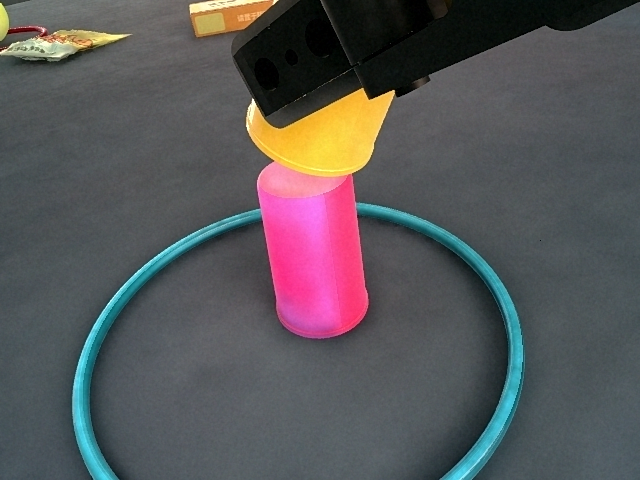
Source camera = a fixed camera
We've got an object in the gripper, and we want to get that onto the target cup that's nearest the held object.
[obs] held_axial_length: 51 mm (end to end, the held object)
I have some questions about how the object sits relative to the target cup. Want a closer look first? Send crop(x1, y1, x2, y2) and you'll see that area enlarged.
crop(230, 30, 450, 250)
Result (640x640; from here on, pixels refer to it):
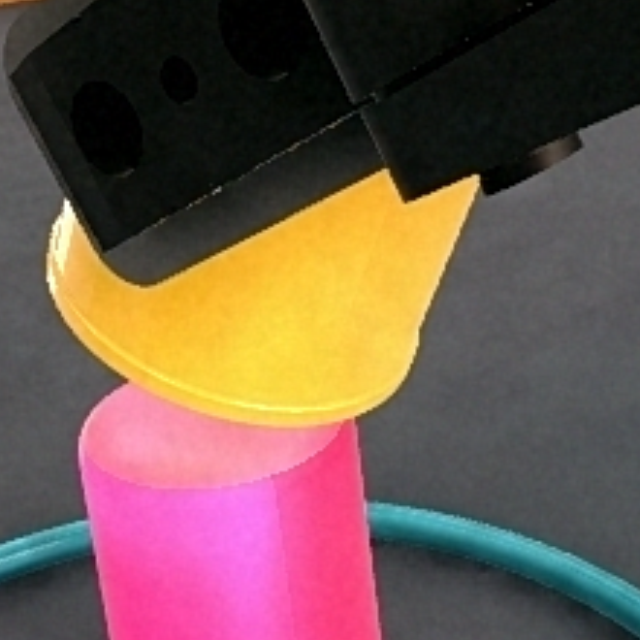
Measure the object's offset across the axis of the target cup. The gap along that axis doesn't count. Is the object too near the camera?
No
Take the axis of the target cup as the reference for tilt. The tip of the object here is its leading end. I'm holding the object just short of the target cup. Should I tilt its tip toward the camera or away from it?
Toward the camera.
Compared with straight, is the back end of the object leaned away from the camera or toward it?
Toward the camera
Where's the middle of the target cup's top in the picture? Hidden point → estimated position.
(212, 412)
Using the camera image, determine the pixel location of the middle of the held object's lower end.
(234, 298)
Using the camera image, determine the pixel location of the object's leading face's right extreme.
(409, 326)
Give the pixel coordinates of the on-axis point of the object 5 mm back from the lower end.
(247, 256)
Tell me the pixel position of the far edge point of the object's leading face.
(232, 194)
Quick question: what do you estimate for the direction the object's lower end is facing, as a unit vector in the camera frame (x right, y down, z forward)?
[-0.26, 0.64, 0.72]
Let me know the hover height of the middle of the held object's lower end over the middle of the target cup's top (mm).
10.0 mm
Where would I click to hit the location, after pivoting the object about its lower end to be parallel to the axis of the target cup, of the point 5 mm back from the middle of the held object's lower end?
(228, 250)
